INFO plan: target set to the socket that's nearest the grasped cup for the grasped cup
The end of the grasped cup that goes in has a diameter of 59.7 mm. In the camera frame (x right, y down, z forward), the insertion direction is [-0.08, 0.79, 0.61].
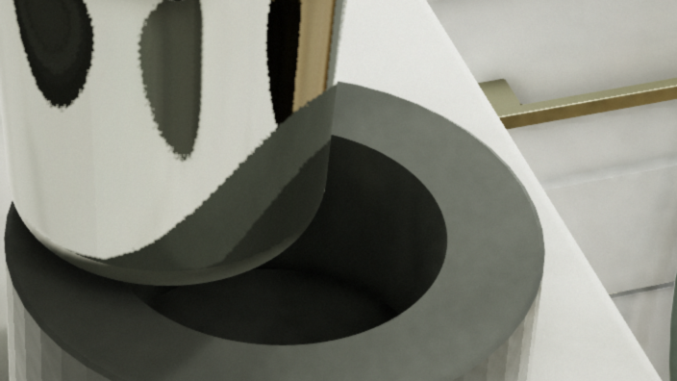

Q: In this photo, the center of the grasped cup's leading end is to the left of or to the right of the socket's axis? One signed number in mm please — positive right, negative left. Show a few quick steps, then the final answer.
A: Lower end at (168, 199), socket at (277, 231)
Gap along the axis ≈ 2.8 mm
Pushed straight in, it lands at (167, 211)
Its miss has a component of 109.8 px left
Scale that way ≈ 5.55 px/mm
Offset = 109.8 / 5.55 = 19.8 mm
Answer: -19.8

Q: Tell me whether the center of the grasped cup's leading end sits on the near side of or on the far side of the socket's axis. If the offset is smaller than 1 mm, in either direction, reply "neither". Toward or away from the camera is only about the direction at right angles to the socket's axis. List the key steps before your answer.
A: Lower end at (168, 199), socket at (277, 231)
Gap along the axis ≈ 2.8 mm
Pushed straight in, it lands at (167, 211)
Its miss has a component of 17.3 px to the far side
Scale that way ≈ 3.51 px/mm
Offset = 17.3 / 3.51 = 4.9 mm
Answer: Far side

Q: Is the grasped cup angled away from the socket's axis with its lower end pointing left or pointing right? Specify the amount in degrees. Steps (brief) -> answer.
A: Lower end at (168, 199)
30 mm back along its center line: (168, 62)
If it were straight, that would be at (169, 65)
The difference has a component of 0.8 px left
At about 5.78 px/mm, that's 0.8 / 5.78 = 0.1 mm
Its rear end leans asin(0.1 / 30) = 0° that way
Answer: 0°

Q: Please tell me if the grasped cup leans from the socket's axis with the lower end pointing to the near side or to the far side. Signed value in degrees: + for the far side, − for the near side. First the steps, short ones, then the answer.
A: If it were straight, the grasped cup would be seen about 51° from end-on
It's seen about 52° from end-on
Its rear end leans 52 - 51 = 1° to the far side, so its lower end points to the near side
Answer: -1
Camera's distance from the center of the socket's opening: 49.7 cm
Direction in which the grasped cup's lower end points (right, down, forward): [-0.07, 0.80, 0.59]
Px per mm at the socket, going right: 5.6
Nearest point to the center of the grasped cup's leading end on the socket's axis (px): (277, 219)
